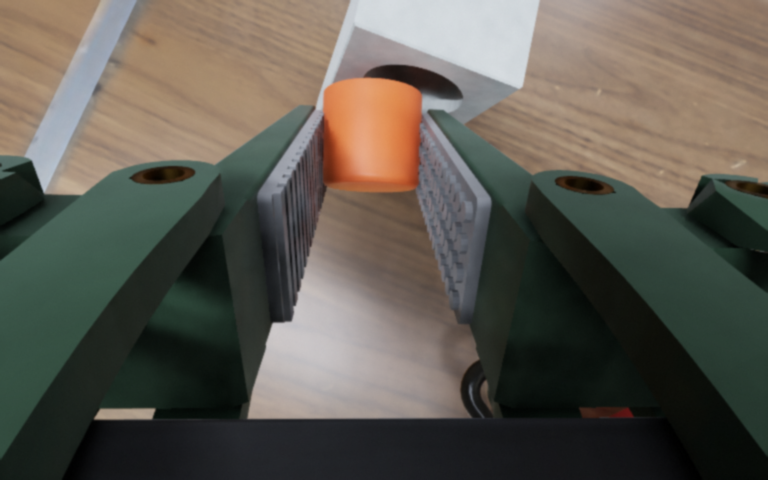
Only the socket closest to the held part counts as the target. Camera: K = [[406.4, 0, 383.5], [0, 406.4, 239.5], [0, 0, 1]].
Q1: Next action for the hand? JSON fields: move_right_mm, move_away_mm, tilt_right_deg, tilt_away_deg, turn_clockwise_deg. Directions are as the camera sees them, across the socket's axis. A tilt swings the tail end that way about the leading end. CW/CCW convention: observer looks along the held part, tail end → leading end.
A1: {"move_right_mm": 10.4, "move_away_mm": -1.9, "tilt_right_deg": -11, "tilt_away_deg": -5, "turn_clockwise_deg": 0}
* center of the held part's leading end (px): (373, 96)
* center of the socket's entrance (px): (412, 92)
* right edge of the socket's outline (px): (461, 104)
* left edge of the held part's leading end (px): (323, 94)
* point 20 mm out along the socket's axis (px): (397, 161)
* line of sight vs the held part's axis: 71°
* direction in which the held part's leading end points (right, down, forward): [0.03, -1.00, -0.01]
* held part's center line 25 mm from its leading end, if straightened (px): (353, 182)
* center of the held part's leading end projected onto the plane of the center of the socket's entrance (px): (375, 86)
